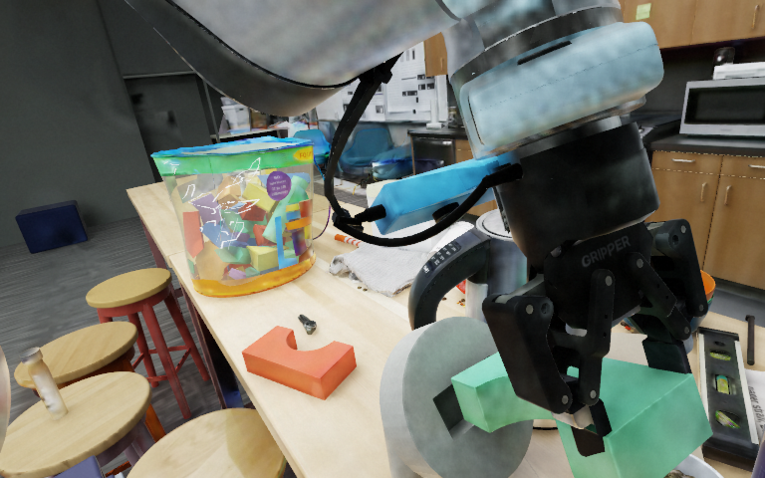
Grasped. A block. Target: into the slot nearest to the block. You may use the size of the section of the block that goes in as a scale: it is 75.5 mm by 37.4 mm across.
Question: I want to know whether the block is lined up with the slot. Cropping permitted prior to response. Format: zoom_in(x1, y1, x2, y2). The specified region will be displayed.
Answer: zoom_in(380, 138, 720, 478)
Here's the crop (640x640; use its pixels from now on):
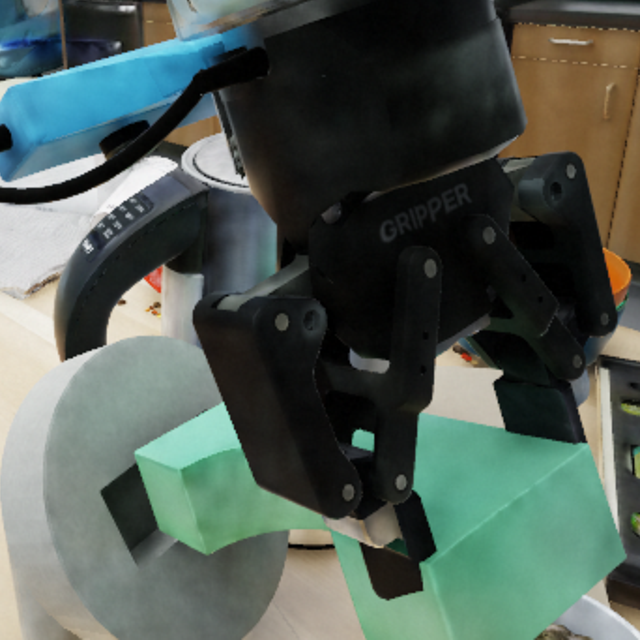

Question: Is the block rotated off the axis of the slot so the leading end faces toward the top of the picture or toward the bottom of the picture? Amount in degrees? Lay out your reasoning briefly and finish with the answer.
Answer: Leading end at (209, 453)
50 mm back along its center line: (285, 478)
If it were straight, that would be at (289, 443)
The difference has a component of 35.1 px toward the bottom of the picture
At about 2.65 px/mm, that's 35.1 / 2.65 = 13.2 mm
Its rear end leans asin(13.2 / 50) = 15° that way, so its leading end points toward the top of the picture
So: 15 deg up

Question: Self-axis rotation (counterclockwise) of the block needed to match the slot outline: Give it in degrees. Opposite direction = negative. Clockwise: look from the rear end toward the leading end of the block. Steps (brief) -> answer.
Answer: Across its leading end, its midline runs from (196, 416) to (222, 491)
Matched to the slot, that would run from (194, 417) to (224, 490)
So it's rolled about 3° clockwise
So: 3

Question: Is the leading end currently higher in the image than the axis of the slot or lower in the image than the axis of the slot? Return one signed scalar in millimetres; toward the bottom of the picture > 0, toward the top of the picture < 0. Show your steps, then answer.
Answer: Leading end at (209, 453), slot at (175, 485)
Gap along the axis ≈ 11.4 mm
Pushed straight in, it lands at (193, 455)
Its miss has a component of 27.3 px toward the top of the picture
Scale that way ≈ 2.29 px/mm
Offset = 27.3 / 2.29 = 11.9 mm
So: -11.9

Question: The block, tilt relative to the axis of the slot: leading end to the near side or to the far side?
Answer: far side

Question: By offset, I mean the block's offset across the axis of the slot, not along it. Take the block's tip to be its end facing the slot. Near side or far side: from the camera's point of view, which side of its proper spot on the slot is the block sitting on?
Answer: Far side

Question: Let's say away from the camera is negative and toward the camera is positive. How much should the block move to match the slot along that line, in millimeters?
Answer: +13.7 mm
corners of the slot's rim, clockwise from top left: (98, 490), (206, 408), (245, 480), (140, 573)
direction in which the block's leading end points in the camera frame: [-0.37, 0.12, 0.92]
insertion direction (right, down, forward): [-0.44, 0.37, 0.82]
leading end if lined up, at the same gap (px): (191, 484)
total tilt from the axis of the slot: 16 deg
